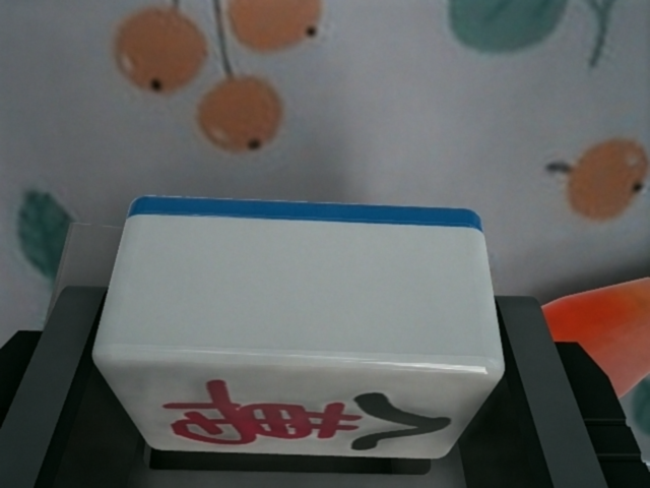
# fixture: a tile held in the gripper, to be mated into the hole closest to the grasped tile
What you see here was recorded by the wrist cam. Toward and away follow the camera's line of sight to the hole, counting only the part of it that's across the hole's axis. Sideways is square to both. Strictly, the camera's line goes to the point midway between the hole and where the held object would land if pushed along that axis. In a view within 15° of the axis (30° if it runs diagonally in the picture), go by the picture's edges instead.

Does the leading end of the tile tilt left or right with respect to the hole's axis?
right
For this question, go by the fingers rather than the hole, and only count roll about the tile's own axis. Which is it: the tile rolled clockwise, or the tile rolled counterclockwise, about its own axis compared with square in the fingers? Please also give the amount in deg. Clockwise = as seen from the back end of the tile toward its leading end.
1° clockwise
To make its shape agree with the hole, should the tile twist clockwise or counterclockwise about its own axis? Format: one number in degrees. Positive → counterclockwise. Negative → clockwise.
3
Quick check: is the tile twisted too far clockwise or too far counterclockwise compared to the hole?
clockwise
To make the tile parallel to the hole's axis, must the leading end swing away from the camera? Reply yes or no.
no
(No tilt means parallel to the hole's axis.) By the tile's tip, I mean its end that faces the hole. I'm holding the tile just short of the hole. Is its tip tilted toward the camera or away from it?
Away from the camera.
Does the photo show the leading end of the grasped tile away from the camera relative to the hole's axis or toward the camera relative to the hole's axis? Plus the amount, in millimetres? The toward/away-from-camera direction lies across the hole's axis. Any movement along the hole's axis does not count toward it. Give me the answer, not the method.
0.2 mm toward
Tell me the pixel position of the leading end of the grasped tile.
(301, 385)
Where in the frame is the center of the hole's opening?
(293, 399)
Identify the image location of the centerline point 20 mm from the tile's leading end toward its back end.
(302, 325)
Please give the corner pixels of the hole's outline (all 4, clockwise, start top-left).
(160, 326), (414, 343), (432, 475), (141, 469)
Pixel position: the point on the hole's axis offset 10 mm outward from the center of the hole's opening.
(305, 374)
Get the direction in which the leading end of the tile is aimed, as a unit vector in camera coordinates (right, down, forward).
[-0.04, 0.57, 0.82]
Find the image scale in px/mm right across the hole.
6.2
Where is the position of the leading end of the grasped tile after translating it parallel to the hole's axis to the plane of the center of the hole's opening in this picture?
(294, 400)
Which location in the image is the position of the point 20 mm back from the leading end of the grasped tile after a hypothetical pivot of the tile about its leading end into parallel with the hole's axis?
(330, 324)
